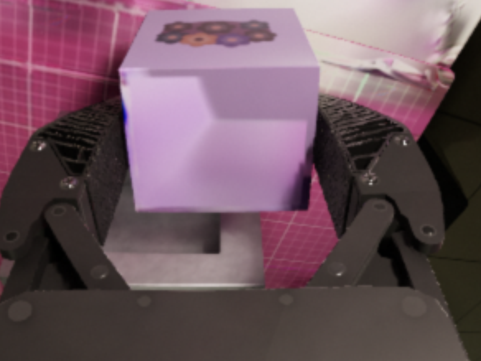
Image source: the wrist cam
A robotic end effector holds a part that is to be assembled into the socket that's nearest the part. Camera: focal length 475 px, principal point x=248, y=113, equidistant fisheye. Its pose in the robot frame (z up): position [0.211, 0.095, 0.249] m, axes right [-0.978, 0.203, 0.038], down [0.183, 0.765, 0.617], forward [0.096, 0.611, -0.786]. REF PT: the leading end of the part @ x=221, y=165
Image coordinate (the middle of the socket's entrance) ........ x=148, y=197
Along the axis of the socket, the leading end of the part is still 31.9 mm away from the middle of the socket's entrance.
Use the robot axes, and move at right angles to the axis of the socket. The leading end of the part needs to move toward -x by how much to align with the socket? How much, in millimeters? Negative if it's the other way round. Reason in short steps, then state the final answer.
Move to the right ≈ -35.7 mm, along [-0.97, 0.22, -0.14]
Move further from the camera ≈ 15.2 mm, along [0.14, -0.03, -0.99]
x: -35.7 × -0.97 + 15.2 × 0.14 = 36.8 mm
Answer: -36.8
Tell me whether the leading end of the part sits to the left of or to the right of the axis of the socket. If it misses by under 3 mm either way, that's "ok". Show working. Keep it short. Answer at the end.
Leading end at x=221, y=165, socket at x=148, y=197
Gap along the axis ≈ 31.9 mm
Pushed straight in, it lands at x=223, y=212
Its miss has a component of 72.5 px to the right
Scale that way ≈ 2.03 px/mm
Offset = 72.5 / 2.03 = 35.7 mm
Answer: right
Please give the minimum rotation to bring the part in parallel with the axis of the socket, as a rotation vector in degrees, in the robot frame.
[-8, 2, 0]
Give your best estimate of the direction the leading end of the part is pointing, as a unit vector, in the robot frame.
[0.21, 0.97, 0.15]
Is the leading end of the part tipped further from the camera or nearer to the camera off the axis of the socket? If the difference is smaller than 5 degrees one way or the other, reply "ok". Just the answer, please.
nearer
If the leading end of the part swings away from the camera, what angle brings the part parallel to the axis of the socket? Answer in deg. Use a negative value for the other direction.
+9
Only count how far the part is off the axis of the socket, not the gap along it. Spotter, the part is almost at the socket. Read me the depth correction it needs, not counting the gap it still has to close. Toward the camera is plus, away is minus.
-15.2 mm
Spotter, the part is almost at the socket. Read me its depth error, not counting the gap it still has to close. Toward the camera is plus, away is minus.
+15.2 mm
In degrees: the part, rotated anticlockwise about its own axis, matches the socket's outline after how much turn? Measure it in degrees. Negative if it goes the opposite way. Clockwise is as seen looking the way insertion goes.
0
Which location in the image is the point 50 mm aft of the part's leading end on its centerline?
x=219, y=59
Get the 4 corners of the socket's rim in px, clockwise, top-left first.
x=93, y=151, x=220, y=150, x=220, y=253, x=66, y=250
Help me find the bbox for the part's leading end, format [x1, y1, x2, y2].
[135, 126, 308, 214]
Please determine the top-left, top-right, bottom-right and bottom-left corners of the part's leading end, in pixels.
x=154, y=128, x=289, y=126, x=308, y=211, x=135, y=214
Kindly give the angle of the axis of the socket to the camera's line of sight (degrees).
43 degrees
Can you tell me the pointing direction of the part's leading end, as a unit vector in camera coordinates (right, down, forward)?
[-0.01, 0.87, 0.49]
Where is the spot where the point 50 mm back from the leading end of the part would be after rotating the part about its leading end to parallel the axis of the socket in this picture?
x=219, y=68
